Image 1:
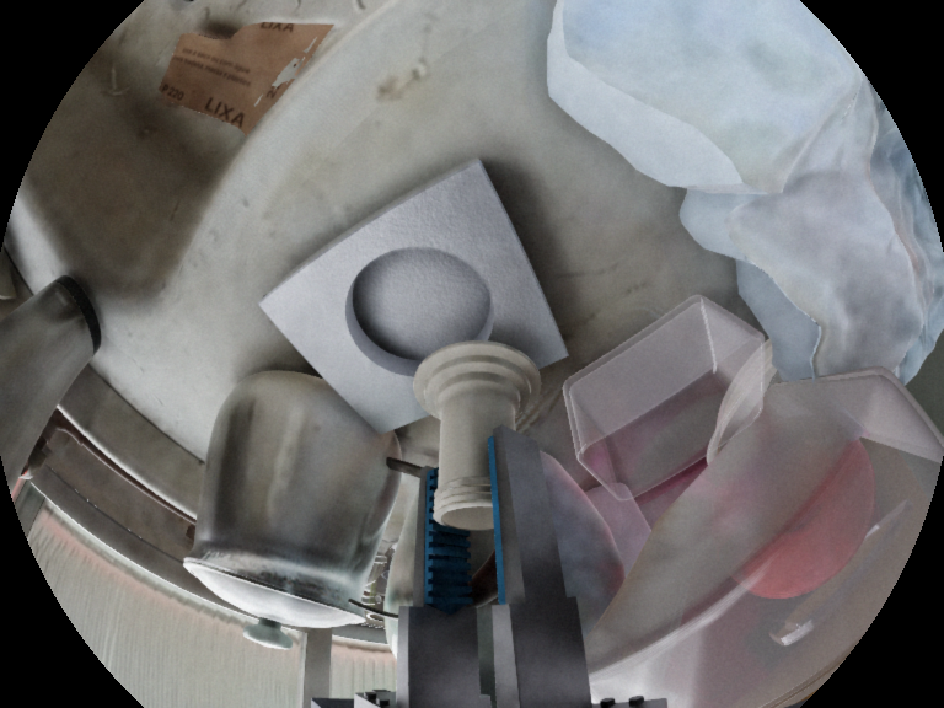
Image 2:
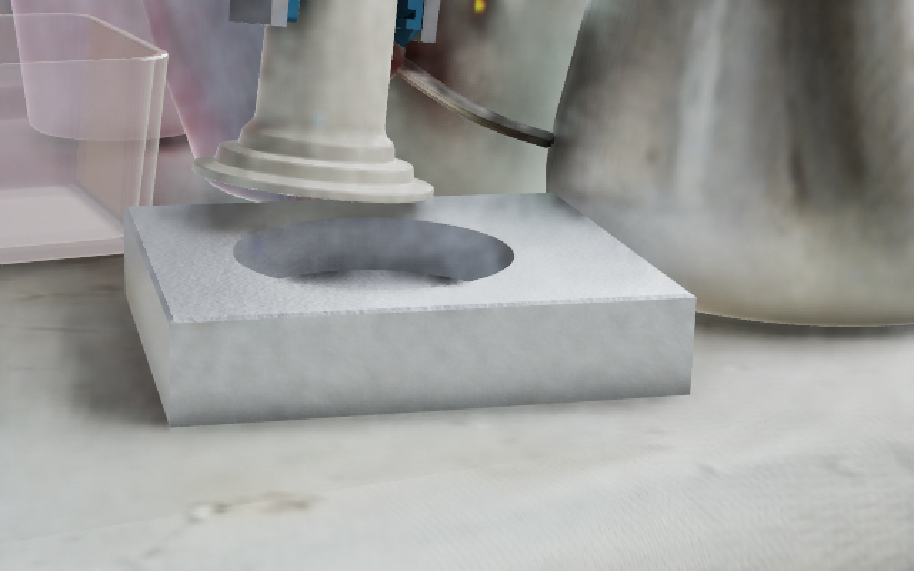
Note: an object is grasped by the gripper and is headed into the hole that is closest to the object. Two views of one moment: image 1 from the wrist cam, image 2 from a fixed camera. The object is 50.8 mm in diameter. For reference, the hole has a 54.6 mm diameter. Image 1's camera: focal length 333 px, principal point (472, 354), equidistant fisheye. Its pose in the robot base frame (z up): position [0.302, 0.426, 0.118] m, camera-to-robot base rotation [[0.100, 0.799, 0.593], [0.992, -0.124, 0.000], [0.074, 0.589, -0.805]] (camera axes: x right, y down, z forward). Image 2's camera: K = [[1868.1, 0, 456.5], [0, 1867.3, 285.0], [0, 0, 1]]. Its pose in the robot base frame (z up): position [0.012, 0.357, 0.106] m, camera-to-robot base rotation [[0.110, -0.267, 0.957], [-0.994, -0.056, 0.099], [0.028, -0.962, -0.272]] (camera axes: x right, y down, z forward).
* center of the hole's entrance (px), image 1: (418, 319)
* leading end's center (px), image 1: (477, 388)
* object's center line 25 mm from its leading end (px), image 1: (478, 441)
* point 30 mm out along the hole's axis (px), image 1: (412, 371)
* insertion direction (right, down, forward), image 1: [-0.07, -0.59, 0.80]
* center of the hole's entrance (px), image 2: (374, 251)
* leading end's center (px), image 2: (313, 182)
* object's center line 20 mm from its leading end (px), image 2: (323, 88)
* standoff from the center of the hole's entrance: 5.8 mm
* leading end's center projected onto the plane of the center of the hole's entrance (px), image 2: (313, 209)
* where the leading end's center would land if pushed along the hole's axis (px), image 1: (476, 378)

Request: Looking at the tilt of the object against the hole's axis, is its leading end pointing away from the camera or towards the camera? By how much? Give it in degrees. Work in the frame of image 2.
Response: 6° towards

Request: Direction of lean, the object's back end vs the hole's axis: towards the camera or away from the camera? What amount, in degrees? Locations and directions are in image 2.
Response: 6° away

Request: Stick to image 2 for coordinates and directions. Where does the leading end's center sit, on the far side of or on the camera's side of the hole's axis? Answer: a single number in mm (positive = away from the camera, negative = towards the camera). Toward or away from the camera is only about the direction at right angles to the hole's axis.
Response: 33.8

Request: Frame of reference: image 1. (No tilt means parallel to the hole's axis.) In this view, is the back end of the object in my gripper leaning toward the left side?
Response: Yes

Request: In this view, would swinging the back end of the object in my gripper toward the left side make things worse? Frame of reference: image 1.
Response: Yes
